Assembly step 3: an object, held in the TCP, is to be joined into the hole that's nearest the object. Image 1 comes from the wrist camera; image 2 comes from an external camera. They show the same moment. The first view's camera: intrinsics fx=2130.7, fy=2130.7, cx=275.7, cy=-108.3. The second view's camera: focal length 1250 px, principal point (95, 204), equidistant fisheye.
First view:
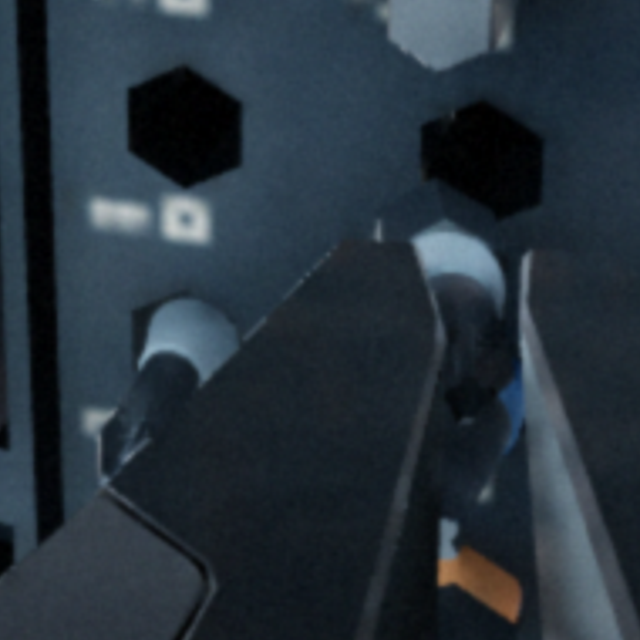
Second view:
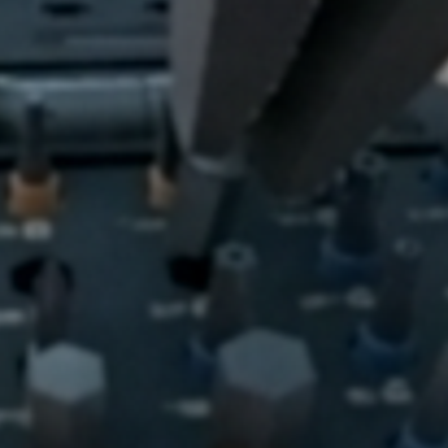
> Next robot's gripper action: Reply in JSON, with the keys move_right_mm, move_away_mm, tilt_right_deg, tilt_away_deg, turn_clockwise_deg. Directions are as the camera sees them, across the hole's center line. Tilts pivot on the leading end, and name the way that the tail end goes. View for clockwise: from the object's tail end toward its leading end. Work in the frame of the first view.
{"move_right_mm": 0.9, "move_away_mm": -2.7, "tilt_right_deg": -9, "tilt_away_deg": 17, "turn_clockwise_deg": 0}
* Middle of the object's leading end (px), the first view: (433, 239)
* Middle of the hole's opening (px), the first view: (482, 164)
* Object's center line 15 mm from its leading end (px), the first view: (452, 322)
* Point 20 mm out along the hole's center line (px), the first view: (409, 341)
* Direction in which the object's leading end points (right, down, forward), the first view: [0.01, -0.11, 0.99]
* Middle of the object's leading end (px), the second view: (190, 246)
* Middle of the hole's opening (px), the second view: (198, 270)
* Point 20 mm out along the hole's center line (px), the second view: (213, 123)
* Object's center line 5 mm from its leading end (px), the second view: (203, 205)
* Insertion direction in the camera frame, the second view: [-0.03, 0.80, 0.60]
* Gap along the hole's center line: 5 mm
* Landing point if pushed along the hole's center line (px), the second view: (187, 284)
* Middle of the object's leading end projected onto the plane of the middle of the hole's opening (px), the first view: (452, 195)
